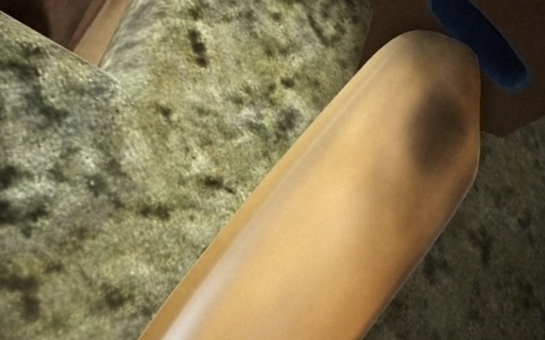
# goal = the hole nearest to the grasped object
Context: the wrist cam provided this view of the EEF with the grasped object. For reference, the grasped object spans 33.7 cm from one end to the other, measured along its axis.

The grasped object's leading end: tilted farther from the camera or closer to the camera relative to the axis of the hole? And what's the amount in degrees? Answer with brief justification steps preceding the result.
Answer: If it were straight, the grasped object would be seen about 34° from end-on
It's seen about 33° from end-on
Its tail end leans 34 - 33 = 1° closer to the camera, so its leading end points farther from the camera
Answer: Farther, 1°

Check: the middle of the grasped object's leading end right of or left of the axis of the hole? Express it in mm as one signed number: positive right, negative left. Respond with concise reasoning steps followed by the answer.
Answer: Leading end at (458, 58), hole at (479, 39)
Gap along the axis ≈ 9.3 mm
Pushed straight in, it lands at (469, 40)
Its miss has a component of 8.5 px left
Scale that way ≈ 3.94 px/mm
Offset = 8.5 / 3.94 = 2.2 mm
Answer: -2.2

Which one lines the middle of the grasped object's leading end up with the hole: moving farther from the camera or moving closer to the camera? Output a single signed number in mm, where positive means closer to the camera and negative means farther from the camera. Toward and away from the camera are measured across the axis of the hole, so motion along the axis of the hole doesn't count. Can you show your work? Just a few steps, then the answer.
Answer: Leading end at (458, 58), hole at (479, 39)
Gap along the axis ≈ 9.3 mm
Pushed straight in, it lands at (469, 40)
Its miss has a component of 5.8 px farther from the camera
Scale that way ≈ 3.48 px/mm
Offset = 5.8 / 3.48 = 1.7 mm
Answer: 1.7

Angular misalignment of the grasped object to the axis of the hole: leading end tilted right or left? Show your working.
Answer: Leading end at (458, 58)
50 mm back along its center line: (371, 174)
If it were straight, that would be at (383, 183)
The difference has a component of 14.8 px left
At about 5.05 px/mm, that's 14.8 / 5.05 = 2.9 mm
Its tail end leans asin(2.9 / 50) = 3° that way, so its leading end points right
Answer: Right

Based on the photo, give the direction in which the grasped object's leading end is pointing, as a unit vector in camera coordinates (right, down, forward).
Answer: [0.52, -0.58, 0.63]
